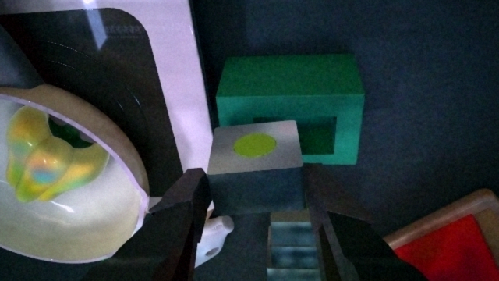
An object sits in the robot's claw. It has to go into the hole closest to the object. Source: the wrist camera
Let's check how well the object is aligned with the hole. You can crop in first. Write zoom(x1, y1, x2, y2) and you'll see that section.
zoom(130, 31, 380, 281)
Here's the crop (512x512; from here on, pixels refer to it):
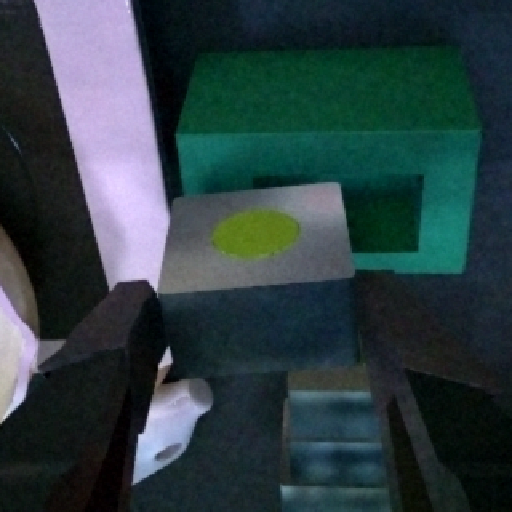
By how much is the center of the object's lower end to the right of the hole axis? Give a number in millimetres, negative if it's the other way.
-17.7
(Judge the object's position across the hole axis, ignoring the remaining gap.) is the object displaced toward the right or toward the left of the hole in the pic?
toward the left
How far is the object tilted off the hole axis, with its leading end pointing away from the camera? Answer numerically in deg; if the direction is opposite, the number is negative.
+6
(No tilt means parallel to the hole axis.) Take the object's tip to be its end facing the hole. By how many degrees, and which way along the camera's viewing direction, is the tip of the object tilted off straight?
6° away from the camera
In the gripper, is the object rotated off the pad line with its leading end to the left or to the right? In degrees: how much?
0°
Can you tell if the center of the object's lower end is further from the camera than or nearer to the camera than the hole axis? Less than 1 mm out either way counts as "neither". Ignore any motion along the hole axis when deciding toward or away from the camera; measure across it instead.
neither
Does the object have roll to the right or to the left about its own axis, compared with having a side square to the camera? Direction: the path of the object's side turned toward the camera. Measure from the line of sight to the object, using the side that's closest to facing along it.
Left
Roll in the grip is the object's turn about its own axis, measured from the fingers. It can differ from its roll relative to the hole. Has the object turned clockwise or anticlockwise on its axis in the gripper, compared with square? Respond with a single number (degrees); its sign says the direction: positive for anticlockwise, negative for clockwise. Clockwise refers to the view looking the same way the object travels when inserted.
+6
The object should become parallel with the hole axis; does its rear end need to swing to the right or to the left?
Left
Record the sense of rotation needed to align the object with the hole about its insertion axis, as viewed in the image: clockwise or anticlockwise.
clockwise
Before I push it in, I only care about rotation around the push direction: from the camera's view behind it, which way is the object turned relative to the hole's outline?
Counterclockwise
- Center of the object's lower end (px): (261, 229)
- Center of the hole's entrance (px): (337, 215)
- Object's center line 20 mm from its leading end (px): (261, 279)
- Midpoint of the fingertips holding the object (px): (260, 283)
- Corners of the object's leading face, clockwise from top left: (173, 197), (339, 181), (344, 260), (188, 274)
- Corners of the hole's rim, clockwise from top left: (252, 175), (424, 173), (418, 253), (258, 253)
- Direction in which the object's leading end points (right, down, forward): [0.02, -0.52, 0.85]
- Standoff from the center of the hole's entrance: 6.6 mm
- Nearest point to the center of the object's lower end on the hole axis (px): (337, 232)
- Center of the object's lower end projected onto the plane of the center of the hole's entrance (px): (262, 212)
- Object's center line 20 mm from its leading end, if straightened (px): (254, 287)
